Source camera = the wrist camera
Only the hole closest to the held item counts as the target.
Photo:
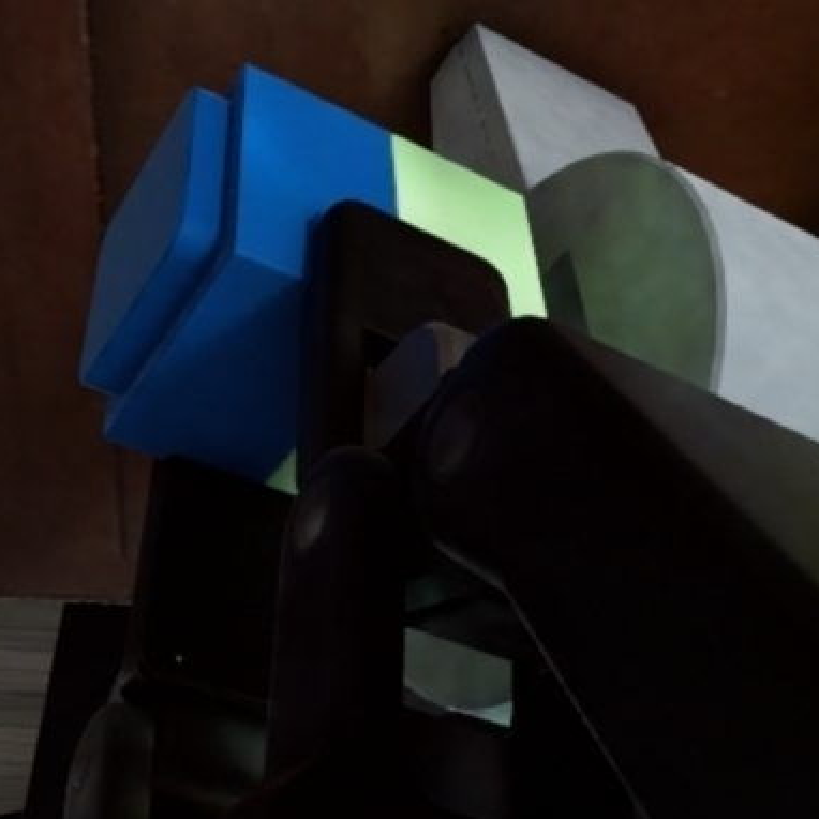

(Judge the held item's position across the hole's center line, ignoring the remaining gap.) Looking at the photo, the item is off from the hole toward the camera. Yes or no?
Yes
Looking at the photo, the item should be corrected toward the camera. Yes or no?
No
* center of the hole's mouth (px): [509, 416]
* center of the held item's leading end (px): [460, 366]
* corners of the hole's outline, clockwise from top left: [568, 247], [615, 439], [448, 589], [429, 399]
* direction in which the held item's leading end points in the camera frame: [0.87, 0.34, 0.35]
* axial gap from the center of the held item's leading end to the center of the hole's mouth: 10.5 mm
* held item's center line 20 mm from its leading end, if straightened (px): [316, 308]
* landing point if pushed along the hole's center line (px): [530, 395]
